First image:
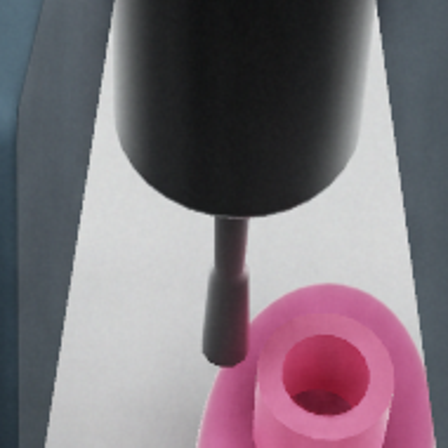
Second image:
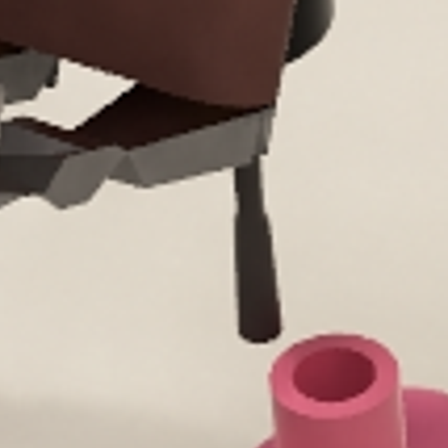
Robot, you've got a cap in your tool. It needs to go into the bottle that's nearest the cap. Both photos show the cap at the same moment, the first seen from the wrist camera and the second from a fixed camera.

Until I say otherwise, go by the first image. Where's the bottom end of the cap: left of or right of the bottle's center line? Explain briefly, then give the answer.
Leading end at (225, 345), bottle at (325, 374)
Gap along the axis ≈ 0.8 mm
Pushed straight in, it lands at (224, 350)
Its miss has a component of 102.5 px left
Scale that way ≈ 12.3 px/mm
Offset = 102.5 / 12.3 = 8.3 mm
So: left

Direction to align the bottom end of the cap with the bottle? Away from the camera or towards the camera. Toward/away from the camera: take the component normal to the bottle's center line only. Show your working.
The first image: leading end at (225, 345), bottle at (325, 374)
The second image: leading end at (260, 329), bottle at (334, 375)
Let g be the gap along the axis, d the offset away from the first image's camera, and s the offset to the right in the first image
s ≈ -8.3 mm
In the first image it looks 1.0 mm out along the axis: 0.43 g + 0.9 d + 0.06 s = 1.0
In the second image it looks 4.5 mm out along the axis: 0.77 g + 0.51 d - 0.39 s = 4.5
Solving: g = 0.8 mm, d = 1.3 mm
So: towards

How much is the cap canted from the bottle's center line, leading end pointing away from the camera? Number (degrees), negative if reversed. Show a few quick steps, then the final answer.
If it were straight, the cap would be seen about 26° from end-on
It's seen about 27° from end-on
Its top leans 27 - 26 = 1° away from the camera, so its leading end points towards the camera
So: -1

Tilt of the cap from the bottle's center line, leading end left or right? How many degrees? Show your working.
Leading end at (225, 345)
30 mm back along its center line: (235, 142)
If it were straight, that would be at (232, 149)
The difference has a component of 2.3 px right
At about 14.5 px/mm, that's 2.3 / 14.5 = 0.2 mm
Its top leans asin(0.2 / 30) = 0° that way
So: 0°

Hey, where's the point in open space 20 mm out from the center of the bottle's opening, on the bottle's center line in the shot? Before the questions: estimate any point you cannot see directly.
(342, 254)

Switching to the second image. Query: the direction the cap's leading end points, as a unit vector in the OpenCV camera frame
[0.08, 0.79, 0.61]

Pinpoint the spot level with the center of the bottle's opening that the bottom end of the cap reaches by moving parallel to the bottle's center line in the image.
(261, 336)
